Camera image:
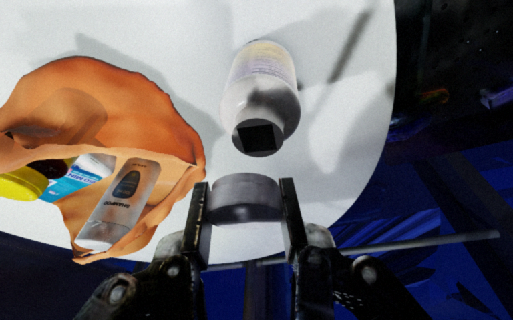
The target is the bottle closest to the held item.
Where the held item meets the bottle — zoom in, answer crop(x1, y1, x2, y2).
crop(190, 90, 340, 240)
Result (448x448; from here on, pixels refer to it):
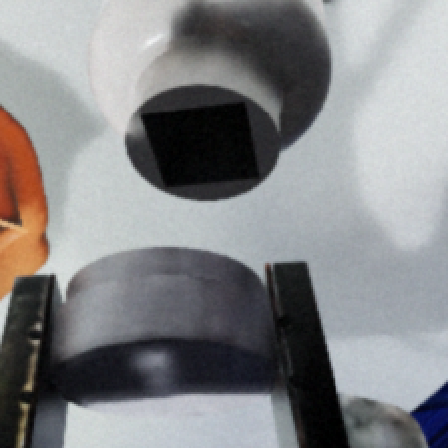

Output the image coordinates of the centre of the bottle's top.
(202, 148)

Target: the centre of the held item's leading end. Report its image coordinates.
(166, 297)

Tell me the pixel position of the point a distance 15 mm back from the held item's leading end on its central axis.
(165, 377)

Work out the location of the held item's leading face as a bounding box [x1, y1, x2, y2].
[65, 247, 264, 336]

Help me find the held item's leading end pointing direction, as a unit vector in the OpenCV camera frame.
[-0.03, -0.82, 0.57]

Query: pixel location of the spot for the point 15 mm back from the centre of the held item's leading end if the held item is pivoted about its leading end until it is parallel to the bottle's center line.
(157, 371)

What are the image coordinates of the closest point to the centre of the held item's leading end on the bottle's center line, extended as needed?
(192, 267)

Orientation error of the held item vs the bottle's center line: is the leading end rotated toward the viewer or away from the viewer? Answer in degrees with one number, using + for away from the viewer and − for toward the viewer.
-8

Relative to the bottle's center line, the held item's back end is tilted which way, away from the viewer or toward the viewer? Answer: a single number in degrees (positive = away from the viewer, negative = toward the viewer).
8

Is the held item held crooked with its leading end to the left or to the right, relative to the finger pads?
Right

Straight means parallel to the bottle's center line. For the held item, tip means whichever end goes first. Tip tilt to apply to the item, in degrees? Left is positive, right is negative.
-6°

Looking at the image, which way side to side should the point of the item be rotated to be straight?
Right

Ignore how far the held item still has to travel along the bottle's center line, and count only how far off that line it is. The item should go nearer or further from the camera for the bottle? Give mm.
Nearer, 10 mm.

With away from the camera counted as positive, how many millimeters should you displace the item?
-10 mm
